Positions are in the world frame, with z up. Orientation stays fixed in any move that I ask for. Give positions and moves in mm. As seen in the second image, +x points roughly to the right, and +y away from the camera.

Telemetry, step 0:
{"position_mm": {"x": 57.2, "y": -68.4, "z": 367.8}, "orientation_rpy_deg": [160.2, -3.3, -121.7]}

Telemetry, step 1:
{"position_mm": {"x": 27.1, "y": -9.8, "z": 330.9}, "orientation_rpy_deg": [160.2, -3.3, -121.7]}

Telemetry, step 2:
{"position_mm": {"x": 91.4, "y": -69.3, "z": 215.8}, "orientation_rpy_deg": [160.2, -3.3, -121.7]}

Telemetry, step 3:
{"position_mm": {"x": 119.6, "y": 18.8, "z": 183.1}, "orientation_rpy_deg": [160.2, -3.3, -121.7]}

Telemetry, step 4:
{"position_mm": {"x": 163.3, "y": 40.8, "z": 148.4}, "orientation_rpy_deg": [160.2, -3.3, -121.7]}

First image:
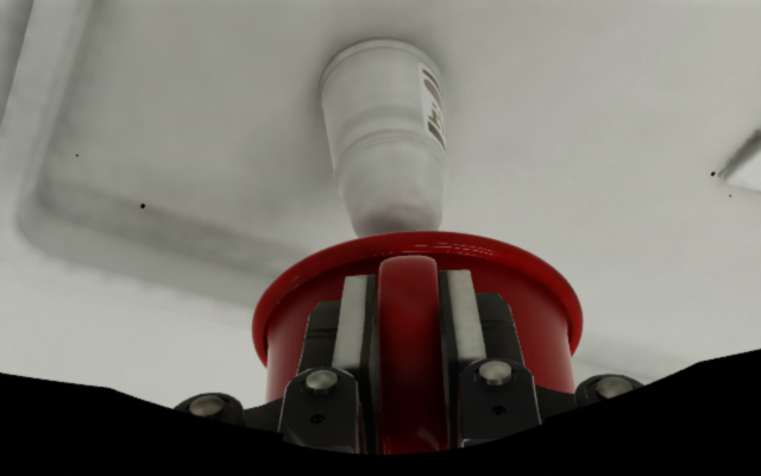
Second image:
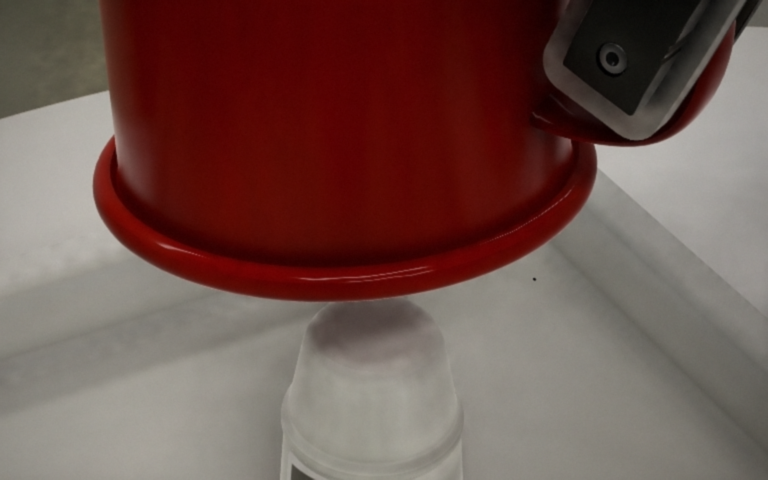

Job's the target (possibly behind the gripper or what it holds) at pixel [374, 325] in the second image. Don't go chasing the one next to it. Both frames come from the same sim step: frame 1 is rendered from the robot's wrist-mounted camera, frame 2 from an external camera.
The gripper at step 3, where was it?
{"x": 119.6, "y": 18.8, "z": 183.1}
